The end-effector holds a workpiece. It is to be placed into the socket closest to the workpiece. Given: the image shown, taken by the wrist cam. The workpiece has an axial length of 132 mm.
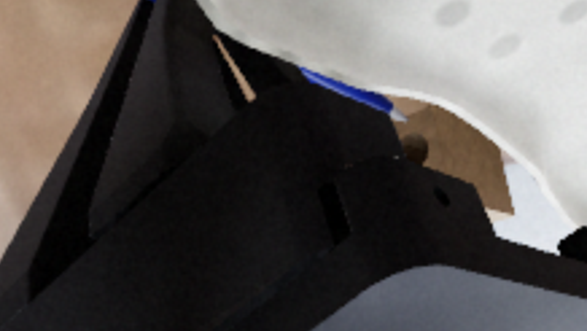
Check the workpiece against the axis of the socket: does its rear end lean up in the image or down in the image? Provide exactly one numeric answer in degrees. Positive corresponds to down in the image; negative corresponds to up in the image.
-7

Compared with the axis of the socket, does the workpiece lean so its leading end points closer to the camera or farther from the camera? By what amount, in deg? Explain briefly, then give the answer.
Leading end at (406, 119)
20 mm back along its center line: (353, 90)
If it were straight, that would be at (363, 103)
The difference has a component of 15.0 px farther from the camera
At about 3.14 px/mm, that's 15.0 / 3.14 = 4.8 mm
Its rear end leans asin(4.8 / 20) = 14° that way, so its leading end points closer to the camera
Answer: closer, 14°

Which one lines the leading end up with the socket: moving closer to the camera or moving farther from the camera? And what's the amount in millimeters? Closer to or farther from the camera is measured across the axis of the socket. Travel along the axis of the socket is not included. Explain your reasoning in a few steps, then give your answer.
Leading end at (406, 119), socket at (412, 151)
Gap along the axis ≈ 2.3 mm
Pushed straight in, it lands at (411, 121)
Its miss has a component of 10.6 px farther from the camera
Scale that way ≈ 3.1 px/mm
Offset = 10.6 / 3.1 = 3.4 mm
Answer: closer, 3.4 mm
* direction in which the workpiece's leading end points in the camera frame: [0.67, 0.43, 0.61]
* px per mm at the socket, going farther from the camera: 3.1
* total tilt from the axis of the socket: 15°
